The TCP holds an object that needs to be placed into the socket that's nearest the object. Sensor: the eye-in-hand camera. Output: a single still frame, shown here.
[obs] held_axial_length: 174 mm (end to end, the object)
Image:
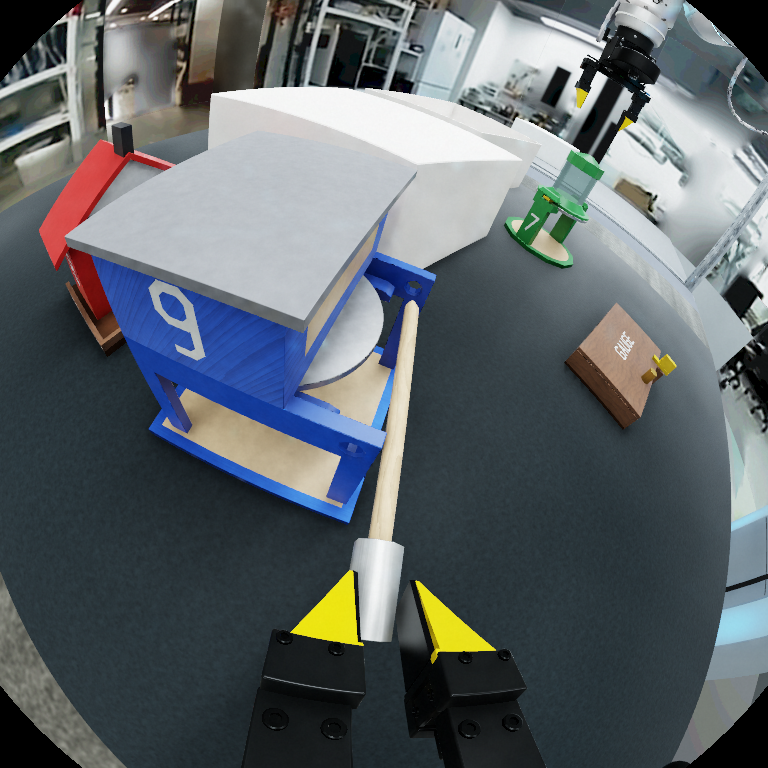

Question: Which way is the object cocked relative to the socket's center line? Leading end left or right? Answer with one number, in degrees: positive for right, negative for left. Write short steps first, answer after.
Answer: Leading end at (412, 302)
50 mm back along its center line: (404, 362)
If it were straight, that would be at (390, 361)
The difference has a component of 13.5 px right
At about 2.0 px/mm, that's 13.5 / 2.0 = 6.8 mm
Its back end leans asin(6.8 / 50) = 8° that way, so its leading end points left
Final answer: -8

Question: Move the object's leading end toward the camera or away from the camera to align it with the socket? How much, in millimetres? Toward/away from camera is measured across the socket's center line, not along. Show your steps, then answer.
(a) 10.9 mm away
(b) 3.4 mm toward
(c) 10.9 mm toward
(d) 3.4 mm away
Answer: Leading end at (412, 302), socket at (413, 287)
Gap along the axis ≈ 19.0 mm
Pushed straight in, it lands at (418, 285)
Its miss has a component of 4.2 px toward the camera
Scale that way ≈ 1.23 px/mm
Offset = 4.2 / 1.23 = 3.4 mm
Final answer: d

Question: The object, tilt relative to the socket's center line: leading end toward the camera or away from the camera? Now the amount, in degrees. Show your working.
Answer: Leading end at (412, 302)
50 mm back along its center line: (404, 362)
If it were straight, that would be at (390, 361)
The difference has a component of 3.0 px toward the camera
At about 1.3 px/mm, that's 3.0 / 1.3 = 2.3 mm
Its back end leans asin(2.3 / 50) = 3° that way, so its leading end points away from the camera
Final answer: 3 degrees away
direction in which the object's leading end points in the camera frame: [0.14, -0.77, 0.62]
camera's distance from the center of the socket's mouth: 22.2 cm
